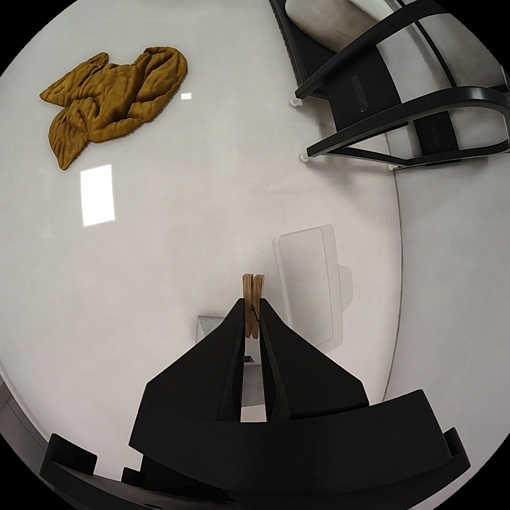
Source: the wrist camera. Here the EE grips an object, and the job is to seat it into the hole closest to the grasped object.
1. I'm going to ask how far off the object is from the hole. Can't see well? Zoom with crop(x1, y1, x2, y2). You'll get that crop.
crop(190, 260, 310, 380)
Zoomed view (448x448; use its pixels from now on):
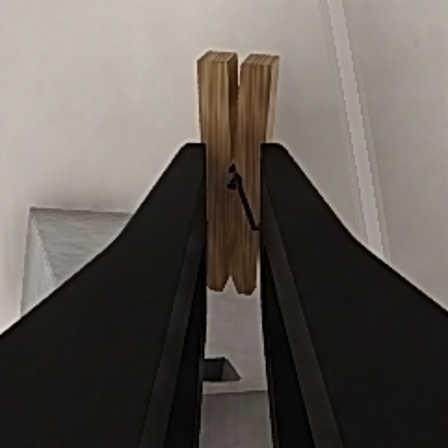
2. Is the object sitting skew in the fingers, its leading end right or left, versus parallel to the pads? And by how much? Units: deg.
left, 1.3 degrees
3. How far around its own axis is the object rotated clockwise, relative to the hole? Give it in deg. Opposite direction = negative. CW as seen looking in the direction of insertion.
32.8
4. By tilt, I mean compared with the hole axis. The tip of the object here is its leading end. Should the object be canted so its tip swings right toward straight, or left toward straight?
Left
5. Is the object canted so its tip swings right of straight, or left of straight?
Right
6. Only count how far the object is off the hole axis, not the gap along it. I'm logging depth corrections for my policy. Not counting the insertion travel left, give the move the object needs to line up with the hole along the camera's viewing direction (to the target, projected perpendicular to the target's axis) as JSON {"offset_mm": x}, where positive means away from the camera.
{"offset_mm": 1.6}
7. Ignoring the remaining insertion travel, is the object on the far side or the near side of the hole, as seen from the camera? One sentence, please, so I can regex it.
It is on the near side.
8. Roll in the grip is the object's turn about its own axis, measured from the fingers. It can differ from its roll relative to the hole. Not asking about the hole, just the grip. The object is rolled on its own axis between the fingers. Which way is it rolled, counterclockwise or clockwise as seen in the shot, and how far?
Clockwise, 13.4°
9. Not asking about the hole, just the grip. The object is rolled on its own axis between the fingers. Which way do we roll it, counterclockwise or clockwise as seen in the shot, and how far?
Counterclockwise, 13.4°
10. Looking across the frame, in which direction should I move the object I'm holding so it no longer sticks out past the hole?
To the left.
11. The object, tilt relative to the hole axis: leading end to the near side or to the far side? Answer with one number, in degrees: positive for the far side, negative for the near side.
6.6
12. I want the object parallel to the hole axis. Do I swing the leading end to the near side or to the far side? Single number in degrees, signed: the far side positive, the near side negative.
-6.6
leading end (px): (234, 283)
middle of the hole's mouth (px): (206, 370)
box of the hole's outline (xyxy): [171, 357, 241, 382]
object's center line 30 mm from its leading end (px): (238, 101)
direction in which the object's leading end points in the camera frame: [-0.02, 0.99, 0.14]
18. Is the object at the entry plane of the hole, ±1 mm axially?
no
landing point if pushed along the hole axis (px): (218, 376)
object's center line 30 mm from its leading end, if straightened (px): (265, 98)
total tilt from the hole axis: 9.7 degrees
